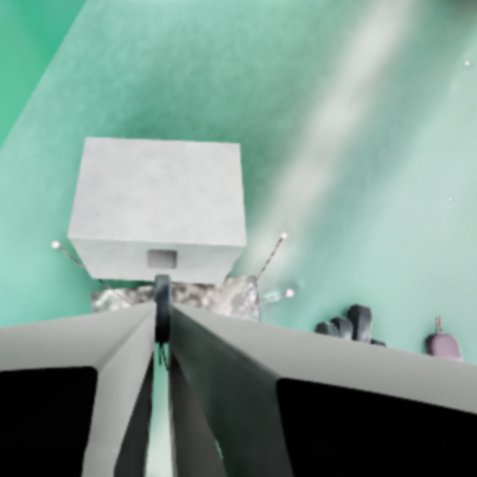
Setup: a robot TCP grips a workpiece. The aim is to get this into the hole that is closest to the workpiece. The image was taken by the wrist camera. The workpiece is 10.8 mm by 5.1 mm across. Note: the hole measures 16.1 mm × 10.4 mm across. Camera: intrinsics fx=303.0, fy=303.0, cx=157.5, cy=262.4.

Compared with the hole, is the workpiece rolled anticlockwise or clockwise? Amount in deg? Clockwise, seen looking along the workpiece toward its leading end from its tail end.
0°
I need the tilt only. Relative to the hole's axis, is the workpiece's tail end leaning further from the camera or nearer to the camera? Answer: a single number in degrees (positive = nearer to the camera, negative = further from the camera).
20
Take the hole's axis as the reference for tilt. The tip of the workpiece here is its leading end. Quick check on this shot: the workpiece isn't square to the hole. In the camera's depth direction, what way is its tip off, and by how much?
Away from the camera, 20°
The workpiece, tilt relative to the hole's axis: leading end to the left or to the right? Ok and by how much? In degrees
Left, 1°
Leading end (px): [162, 278]
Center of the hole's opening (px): [162, 260]
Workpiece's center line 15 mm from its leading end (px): [162, 319]
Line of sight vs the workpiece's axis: 50°
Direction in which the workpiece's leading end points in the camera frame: [0.03, -0.73, 0.68]
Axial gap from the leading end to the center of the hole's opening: 7 mm
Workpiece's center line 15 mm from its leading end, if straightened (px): [160, 326]
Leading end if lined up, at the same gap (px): [161, 280]
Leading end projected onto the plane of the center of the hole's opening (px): [163, 257]
